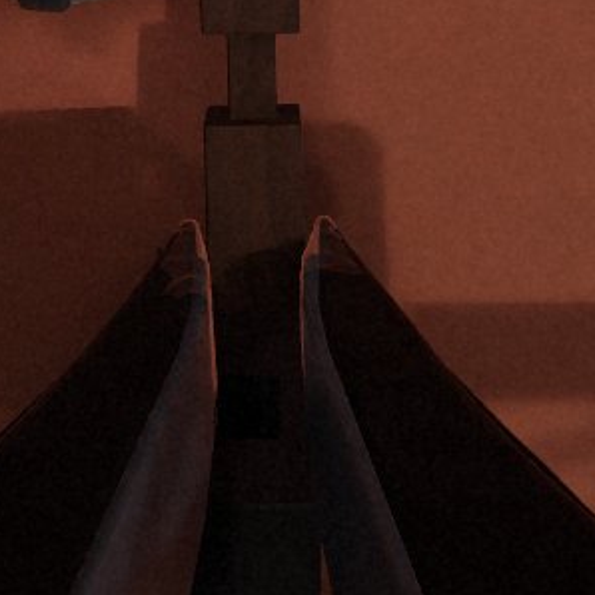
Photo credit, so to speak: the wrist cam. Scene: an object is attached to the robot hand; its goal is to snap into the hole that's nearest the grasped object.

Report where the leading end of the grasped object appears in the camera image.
[257, 298]
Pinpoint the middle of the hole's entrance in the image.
[232, 406]
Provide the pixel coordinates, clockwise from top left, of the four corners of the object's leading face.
[211, 284], [304, 282], [306, 313], [208, 314]
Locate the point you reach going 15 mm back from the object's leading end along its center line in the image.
[254, 157]
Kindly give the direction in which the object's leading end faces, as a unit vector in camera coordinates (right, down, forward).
[0.03, 1.00, 0.07]
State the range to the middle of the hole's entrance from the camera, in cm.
19.7 cm
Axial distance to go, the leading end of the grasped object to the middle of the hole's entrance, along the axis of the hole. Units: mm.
22 mm
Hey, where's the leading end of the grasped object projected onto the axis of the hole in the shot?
[227, 247]
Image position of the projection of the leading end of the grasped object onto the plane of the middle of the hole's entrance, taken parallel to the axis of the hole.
[261, 462]
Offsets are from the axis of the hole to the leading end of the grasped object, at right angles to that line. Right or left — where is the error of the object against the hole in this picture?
Right
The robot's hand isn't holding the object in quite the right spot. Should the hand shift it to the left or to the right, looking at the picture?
It should shift it to the left.
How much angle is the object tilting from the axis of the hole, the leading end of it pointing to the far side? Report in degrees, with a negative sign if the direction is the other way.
-17.7
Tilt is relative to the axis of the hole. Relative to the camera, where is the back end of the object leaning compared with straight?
Away from the camera
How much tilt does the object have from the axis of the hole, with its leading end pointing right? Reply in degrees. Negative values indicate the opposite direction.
0.0
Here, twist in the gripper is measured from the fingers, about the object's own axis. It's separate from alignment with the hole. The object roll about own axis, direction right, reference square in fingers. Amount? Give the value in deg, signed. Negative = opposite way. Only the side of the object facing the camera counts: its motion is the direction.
0.9
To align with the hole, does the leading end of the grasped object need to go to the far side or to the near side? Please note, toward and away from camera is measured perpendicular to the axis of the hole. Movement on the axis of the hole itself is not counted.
Far side
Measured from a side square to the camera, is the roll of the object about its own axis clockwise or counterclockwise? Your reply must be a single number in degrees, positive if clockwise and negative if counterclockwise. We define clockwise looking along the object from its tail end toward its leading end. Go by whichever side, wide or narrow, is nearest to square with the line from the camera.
0.8
